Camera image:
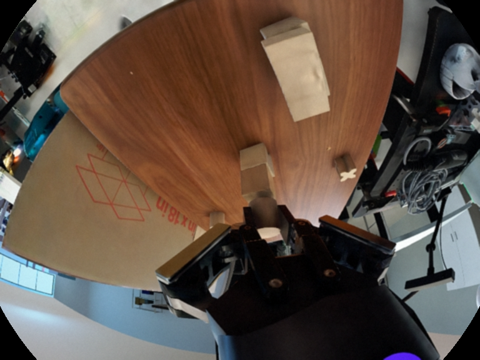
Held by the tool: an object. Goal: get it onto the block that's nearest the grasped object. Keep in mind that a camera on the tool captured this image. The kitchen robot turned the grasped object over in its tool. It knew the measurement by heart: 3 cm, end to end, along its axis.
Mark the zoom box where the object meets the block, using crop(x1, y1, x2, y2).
crop(200, 170, 300, 270)
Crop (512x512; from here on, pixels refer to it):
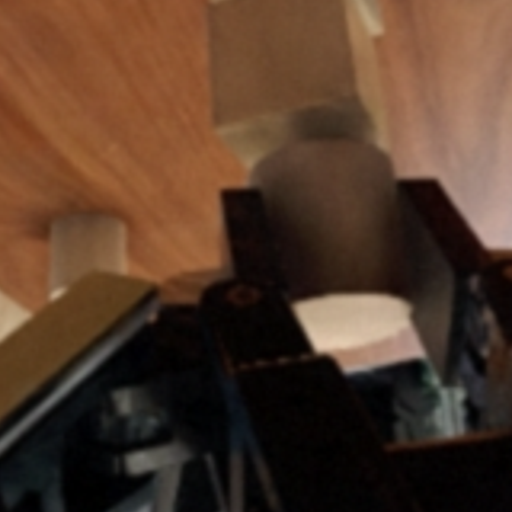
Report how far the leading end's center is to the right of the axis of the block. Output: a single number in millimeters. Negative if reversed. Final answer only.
+1.8
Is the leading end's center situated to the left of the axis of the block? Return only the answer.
no
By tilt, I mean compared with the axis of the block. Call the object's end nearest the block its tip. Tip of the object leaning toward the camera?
No
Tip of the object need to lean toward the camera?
Yes
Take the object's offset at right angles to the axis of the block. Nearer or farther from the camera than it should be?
nearer
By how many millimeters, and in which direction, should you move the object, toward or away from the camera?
2.6 mm away from the camera
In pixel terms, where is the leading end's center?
(320, 176)
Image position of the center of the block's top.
(307, 145)
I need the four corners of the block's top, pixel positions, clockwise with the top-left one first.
(210, 130), (358, 92), (394, 158), (263, 189)
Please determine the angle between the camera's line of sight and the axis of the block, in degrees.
62
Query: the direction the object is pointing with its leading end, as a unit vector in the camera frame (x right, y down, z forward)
[-0.05, -0.80, 0.60]
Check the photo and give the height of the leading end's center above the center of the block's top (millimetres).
8.3
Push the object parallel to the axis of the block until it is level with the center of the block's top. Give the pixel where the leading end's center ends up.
(315, 138)
